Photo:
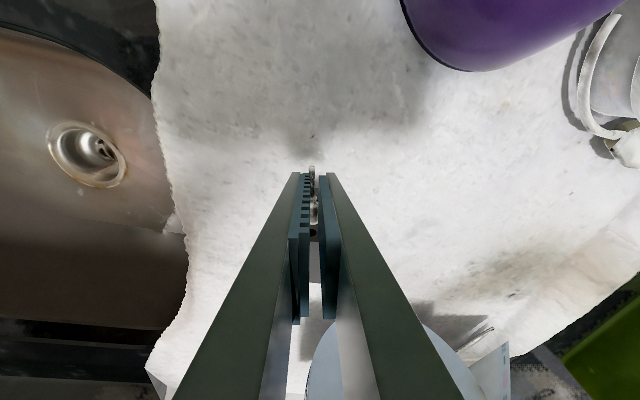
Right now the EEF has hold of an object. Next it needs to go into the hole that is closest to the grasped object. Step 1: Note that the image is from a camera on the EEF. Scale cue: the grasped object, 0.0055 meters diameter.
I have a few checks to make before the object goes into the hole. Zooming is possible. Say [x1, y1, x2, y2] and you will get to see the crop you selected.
[250, 150, 390, 290]
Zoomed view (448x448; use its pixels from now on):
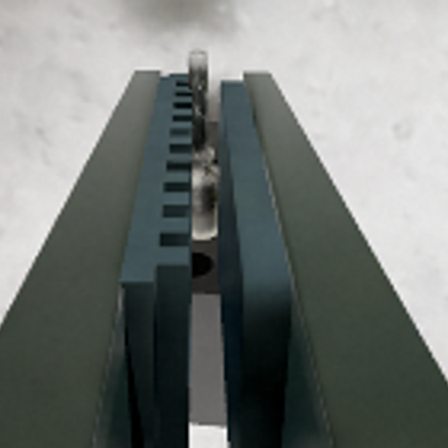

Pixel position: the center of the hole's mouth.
(192,264)

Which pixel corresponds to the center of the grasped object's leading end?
(201,229)

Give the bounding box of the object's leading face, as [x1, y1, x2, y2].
[180, 215, 222, 243]

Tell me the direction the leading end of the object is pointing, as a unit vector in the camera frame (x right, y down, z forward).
[0.00, 0.79, 0.61]

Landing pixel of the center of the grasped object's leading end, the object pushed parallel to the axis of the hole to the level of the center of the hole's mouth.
(205,292)

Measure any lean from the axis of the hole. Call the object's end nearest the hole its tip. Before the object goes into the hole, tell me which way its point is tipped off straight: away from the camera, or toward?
Away

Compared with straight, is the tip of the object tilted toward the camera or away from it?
The tip is tilted 10° away from the camera.

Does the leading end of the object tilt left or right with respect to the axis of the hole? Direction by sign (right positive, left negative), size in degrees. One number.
-1

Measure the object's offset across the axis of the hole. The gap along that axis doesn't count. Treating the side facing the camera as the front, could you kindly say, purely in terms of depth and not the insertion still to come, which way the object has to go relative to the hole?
Toward the back

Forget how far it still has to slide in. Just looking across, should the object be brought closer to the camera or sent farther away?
farther away
